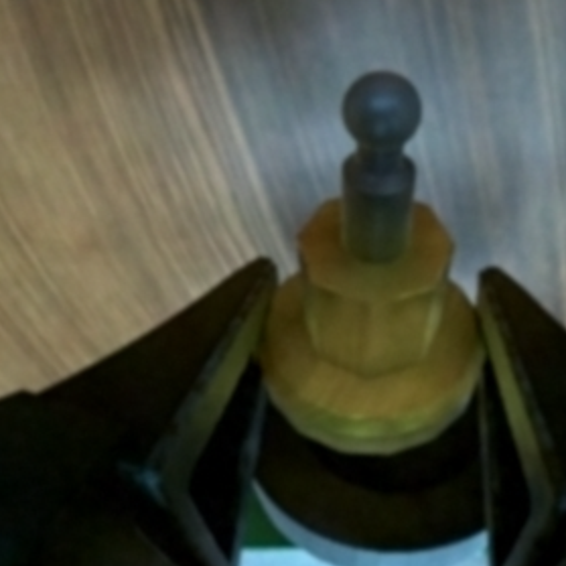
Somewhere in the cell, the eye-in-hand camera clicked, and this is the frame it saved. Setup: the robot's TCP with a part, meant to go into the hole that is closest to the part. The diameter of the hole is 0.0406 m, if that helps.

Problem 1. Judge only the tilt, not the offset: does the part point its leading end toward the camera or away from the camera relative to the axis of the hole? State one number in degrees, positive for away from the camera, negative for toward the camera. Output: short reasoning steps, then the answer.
Leading end at (370, 358)
50 mm back along its center line: (380, 149)
If it were straight, that would be at (377, 116)
The difference has a component of 28.8 px toward the camera
At about 3.88 px/mm, that's 28.8 / 3.88 = 7.4 mm
Its back end leans asin(7.4 / 50) = 9° that way, so its leading end points away from the camera
Answer: +9

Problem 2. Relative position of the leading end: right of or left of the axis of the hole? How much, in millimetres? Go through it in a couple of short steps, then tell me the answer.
Leading end at (370, 358), hole at (395, 413)
Gap along the axis ≈ 26.8 mm
Pushed straight in, it lands at (368, 426)
Its miss has a component of 26.3 px left
Scale that way ≈ 4.66 px/mm
Offset = 26.3 / 4.66 = 5.6 mm
Answer: left, 5.6 mm

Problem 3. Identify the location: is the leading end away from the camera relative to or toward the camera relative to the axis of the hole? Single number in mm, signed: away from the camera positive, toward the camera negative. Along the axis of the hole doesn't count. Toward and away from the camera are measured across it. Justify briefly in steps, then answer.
Leading end at (370, 358), hole at (395, 413)
Gap along the axis ≈ 26.8 mm
Pushed straight in, it lands at (368, 426)
Its miss has a component of 15.0 px toward the camera
Scale that way ≈ 3.66 px/mm
Offset = 15.0 / 3.66 = 4.1 mm
Answer: -4.1

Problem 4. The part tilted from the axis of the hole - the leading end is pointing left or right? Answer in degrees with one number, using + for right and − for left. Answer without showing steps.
-1
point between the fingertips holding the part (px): (374, 289)
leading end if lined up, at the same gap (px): (402, 343)
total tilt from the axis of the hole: 9°
